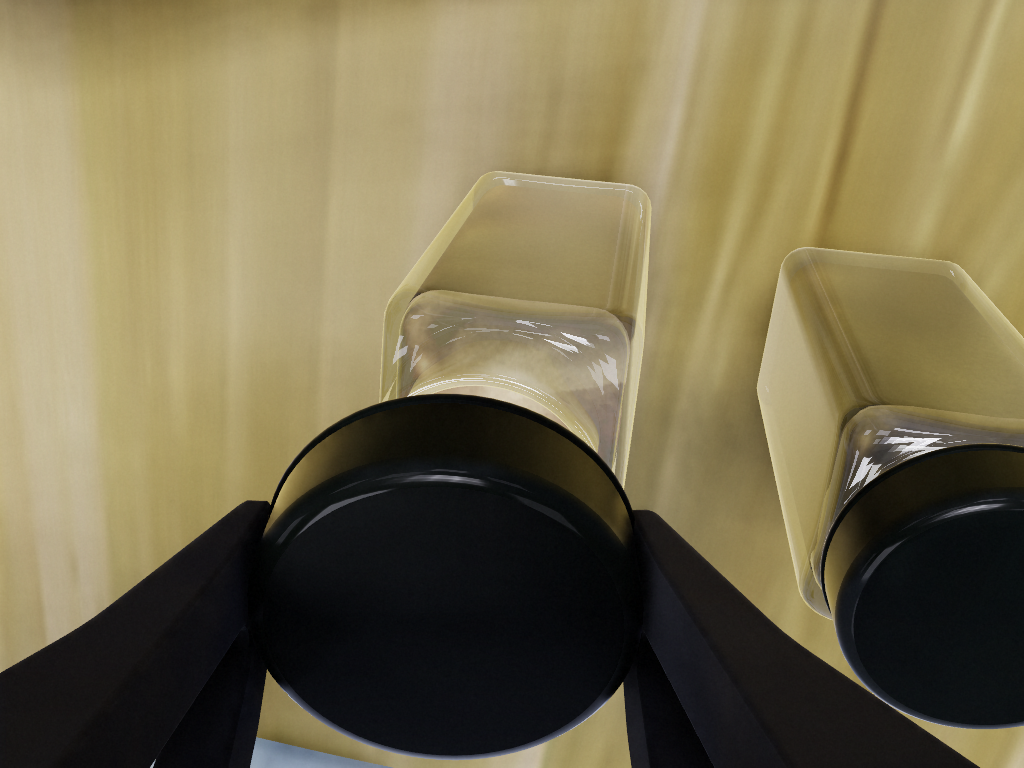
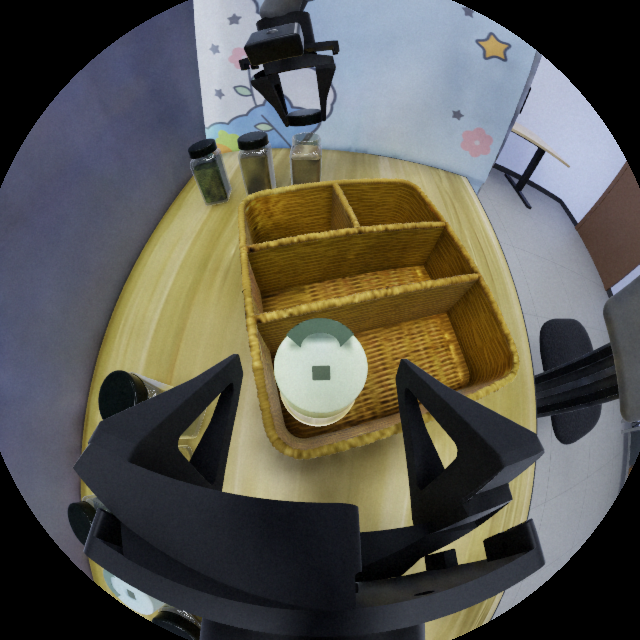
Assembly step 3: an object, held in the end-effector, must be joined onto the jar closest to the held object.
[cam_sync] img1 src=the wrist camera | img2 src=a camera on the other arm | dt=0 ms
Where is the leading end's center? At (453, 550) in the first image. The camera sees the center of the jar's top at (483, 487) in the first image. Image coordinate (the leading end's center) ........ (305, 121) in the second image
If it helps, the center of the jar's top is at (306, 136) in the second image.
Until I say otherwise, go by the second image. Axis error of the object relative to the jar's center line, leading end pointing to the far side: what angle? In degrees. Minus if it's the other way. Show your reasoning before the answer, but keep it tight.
If it were straight, the object would be seen about 72° from end-on
It's seen about 76° from end-on
Its tail end leans 76 - 72 = 4° to the far side, so its leading end points to the near side
Final answer: -4
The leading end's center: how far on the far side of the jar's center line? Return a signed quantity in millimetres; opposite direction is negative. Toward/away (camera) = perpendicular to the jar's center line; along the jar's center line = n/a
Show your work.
The second image: leading end at (305, 121), jar at (306, 136)
The first image: leading end at (453, 550), jar at (483, 487)
Let g be the gap along the axis, d the offset away from the second image's camera, and s the offset to the right in the second image
s ≈ -0.7 mm
In the second image it looks 20.5 mm out along the axis: 0.93 g + 0.37 d = 20.5
In the first image it looks 8.2 mm out along the axis: 0.55 g + 0.8 d + 0.23 s = 8.2
Solving: g = 24.6 mm, d = -6.5 mm
Final answer: -6.5
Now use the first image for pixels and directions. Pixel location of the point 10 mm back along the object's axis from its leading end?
(446, 609)
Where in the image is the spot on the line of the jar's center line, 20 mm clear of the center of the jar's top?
(457, 571)
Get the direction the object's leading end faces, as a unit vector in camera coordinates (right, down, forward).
[0.02, -0.49, 0.87]
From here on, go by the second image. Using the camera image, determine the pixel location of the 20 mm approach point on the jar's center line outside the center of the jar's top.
(305, 123)
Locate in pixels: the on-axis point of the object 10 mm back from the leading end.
(304, 114)
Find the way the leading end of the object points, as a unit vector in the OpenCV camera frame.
[0.10, 0.46, 0.88]
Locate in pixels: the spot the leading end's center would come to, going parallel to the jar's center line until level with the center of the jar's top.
(305, 138)
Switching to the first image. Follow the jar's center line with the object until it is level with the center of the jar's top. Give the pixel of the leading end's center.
(487, 447)
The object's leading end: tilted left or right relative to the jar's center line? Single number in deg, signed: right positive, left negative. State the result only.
-8
